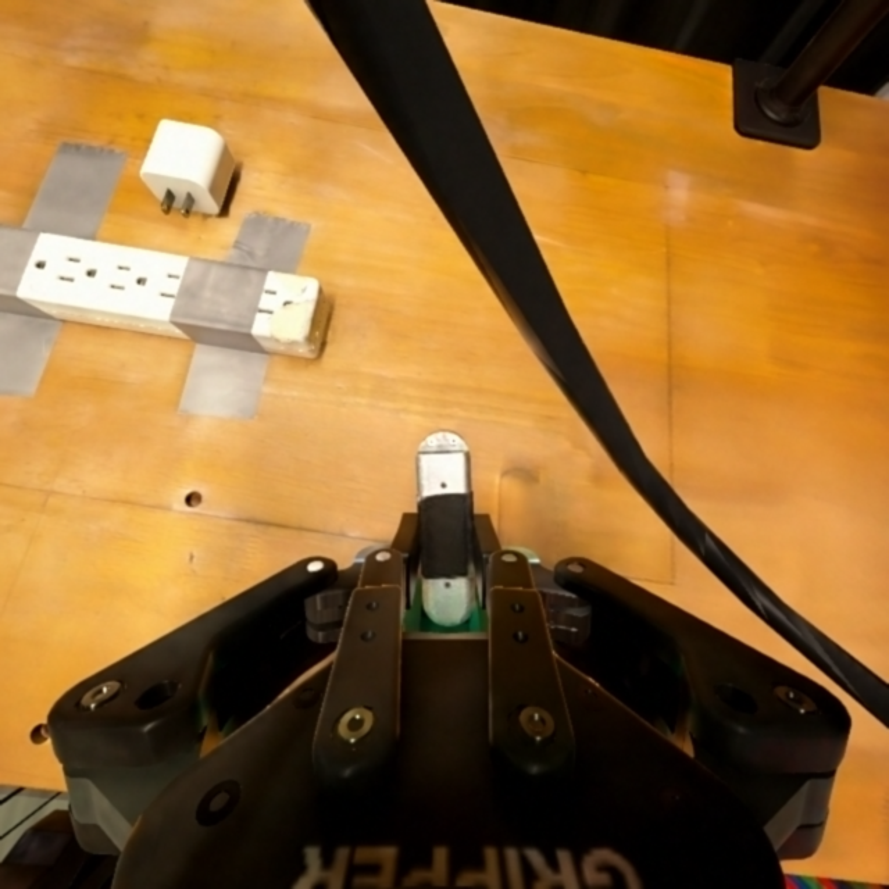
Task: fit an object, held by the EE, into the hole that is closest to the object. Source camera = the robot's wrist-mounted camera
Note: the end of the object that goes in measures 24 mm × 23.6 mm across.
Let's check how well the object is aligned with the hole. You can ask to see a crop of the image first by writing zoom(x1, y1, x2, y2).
zoom(330, 420, 590, 680)
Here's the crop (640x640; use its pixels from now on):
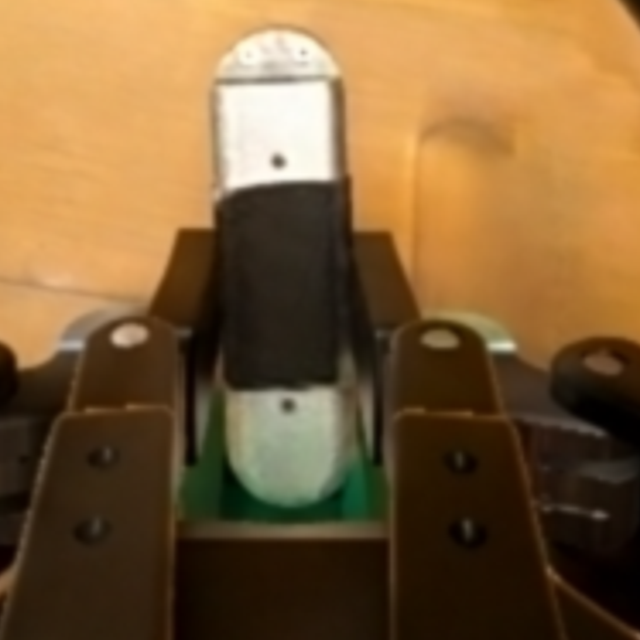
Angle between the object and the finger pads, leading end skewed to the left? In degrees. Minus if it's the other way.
-2
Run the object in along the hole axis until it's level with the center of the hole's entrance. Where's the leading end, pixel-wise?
[290, 487]
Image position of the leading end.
[293, 473]
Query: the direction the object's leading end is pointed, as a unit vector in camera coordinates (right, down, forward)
[0.04, 0.99, 0.14]
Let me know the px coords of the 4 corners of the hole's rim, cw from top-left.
[228, 414], [359, 433], [371, 551], [216, 530]
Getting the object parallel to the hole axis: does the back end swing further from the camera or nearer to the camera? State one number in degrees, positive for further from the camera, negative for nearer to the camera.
-10
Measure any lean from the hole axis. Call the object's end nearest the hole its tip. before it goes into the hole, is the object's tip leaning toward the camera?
yes
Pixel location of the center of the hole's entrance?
[294, 477]
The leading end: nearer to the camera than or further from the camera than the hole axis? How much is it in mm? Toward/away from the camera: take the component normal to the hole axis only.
2.8 mm nearer
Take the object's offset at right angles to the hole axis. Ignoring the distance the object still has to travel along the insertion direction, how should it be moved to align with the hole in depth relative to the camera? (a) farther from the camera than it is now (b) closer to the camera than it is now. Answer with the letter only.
a
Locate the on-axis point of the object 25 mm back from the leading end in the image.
[288, 353]
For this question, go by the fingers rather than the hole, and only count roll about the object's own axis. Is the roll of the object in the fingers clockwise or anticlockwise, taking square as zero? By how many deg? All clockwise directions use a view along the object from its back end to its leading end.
0°
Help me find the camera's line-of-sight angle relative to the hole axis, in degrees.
45
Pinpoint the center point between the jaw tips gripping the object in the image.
[284, 284]
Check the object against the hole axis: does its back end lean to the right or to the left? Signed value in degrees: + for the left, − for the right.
14
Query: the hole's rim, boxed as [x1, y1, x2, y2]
[216, 414, 371, 551]
